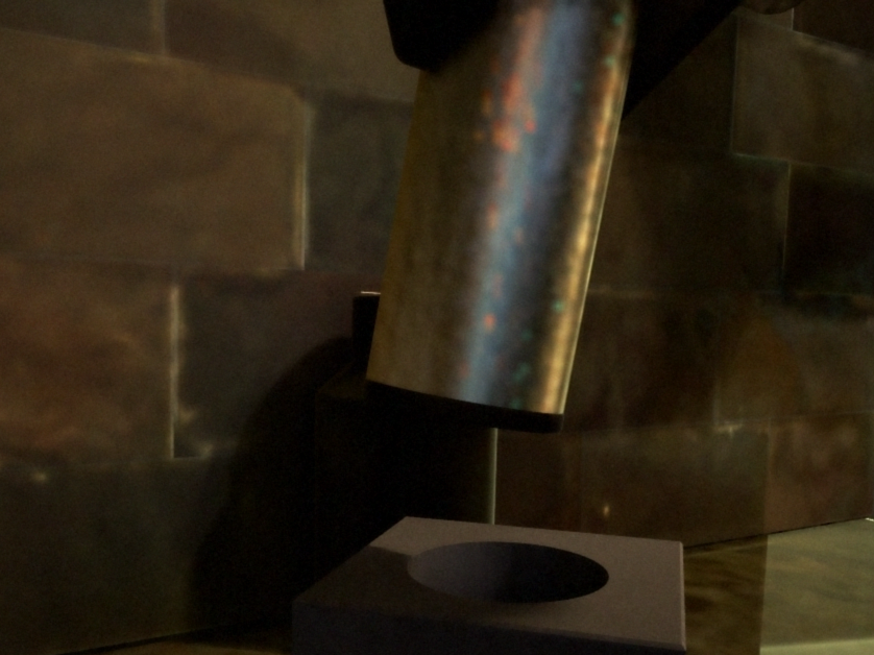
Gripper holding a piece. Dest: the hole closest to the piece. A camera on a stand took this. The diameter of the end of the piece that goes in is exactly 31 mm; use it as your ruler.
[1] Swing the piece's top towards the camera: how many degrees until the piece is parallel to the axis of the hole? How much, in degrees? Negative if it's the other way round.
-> 2
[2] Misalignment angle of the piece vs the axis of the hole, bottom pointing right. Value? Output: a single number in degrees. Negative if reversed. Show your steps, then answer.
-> Bottom at [461, 413]
50 mm back along its center line: [520, 84]
If it were straight, that would be at [469, 76]
The difference has a component of 50.5 px right
At about 6.76 px/mm, that's 50.5 / 6.76 = 7.5 mm
Its top leans asin(7.5 / 50) = 9° that way, so its bottom points left
Answer: -9
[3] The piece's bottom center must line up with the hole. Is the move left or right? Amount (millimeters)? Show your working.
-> Bottom at [461, 413], hole at [506, 568]
Gap along the axis ≈ 26.1 mm
Pushed straight in, it lands at [456, 579]
Its miss has a component of 49.9 px left
Scale that way ≈ 6.26 px/mm
Offset = 49.9 / 6.26 = 8.0 mm
Answer: 8.0 mm right
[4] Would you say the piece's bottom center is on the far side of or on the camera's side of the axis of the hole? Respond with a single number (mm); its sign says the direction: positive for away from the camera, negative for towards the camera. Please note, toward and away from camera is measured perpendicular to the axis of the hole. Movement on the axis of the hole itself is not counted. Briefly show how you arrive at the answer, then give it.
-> Bottom at [461, 413], hole at [506, 568]
Gap along the axis ≈ 26.1 mm
Pushed straight in, it lands at [456, 579]
Its miss has a component of 12.8 px towards the camera
Scale that way ≈ 1.91 px/mm
Offset = 12.8 / 1.91 = 6.7 mm
Answer: -6.7
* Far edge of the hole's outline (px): [505, 541]
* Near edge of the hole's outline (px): [509, 602]
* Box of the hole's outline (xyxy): [407, 541, 608, 602]
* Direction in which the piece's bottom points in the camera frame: [-0.17, 0.98, 0.07]
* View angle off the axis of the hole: 73 deg
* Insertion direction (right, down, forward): [-0.02, 0.99, 0.10]
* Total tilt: 9 deg
